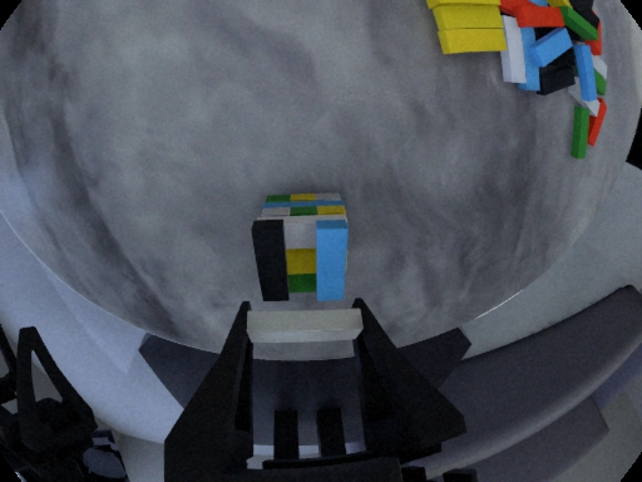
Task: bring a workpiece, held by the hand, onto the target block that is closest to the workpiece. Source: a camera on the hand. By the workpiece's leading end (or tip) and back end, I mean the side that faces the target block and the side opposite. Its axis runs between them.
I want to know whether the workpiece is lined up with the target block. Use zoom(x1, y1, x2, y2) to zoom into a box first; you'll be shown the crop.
zoom(200, 200, 380, 380)
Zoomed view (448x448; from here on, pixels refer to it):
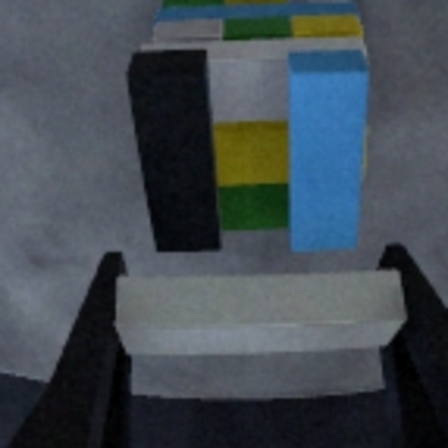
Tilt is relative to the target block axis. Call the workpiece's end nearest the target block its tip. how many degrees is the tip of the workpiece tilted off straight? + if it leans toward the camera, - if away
+20°
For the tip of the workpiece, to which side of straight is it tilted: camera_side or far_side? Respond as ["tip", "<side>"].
["tip", "camera_side"]
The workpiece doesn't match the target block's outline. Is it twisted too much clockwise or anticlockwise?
clockwise
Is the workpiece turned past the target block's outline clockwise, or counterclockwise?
clockwise
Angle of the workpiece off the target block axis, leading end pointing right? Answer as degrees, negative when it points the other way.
-1
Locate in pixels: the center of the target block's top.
(252,159)
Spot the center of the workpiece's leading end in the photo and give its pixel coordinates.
(258,290)
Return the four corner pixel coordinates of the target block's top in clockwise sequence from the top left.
(213,131), (289,128), (289,184), (217,187)
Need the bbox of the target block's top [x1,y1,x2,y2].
[213, 128, 289, 187]
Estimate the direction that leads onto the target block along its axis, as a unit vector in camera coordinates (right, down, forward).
[-0.08, -0.53, 0.85]
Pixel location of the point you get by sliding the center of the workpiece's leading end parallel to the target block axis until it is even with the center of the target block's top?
(253,158)
